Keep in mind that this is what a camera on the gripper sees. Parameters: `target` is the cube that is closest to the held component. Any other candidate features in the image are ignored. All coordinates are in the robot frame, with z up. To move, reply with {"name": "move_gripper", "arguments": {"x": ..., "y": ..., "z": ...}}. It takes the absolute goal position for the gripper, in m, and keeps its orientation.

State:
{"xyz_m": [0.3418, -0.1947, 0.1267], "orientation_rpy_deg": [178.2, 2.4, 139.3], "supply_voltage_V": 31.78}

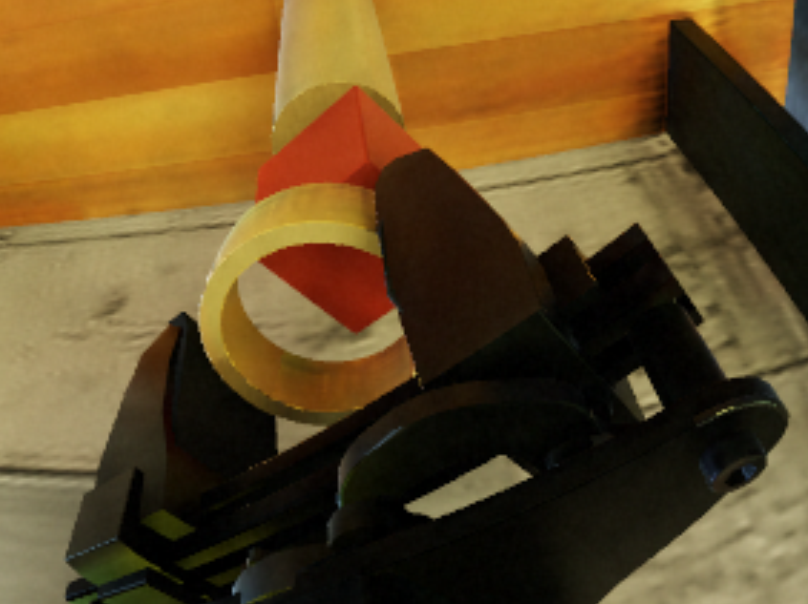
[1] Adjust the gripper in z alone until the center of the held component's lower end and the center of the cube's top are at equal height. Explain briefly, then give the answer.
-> Now at [0.3418, -0.1947, 0.1267]
Move by [0.0000, 0.0000, -0.0058]
x: 0.3418 + 0.0000 = 0.3418
y: -0.1947 + 0.0000 = -0.1947
z: 0.1267 - 0.0058 = 0.1209
Answer: {"name": "move_gripper", "arguments": {"x": 0.3418, "y": -0.1947, "z": 0.1209}}
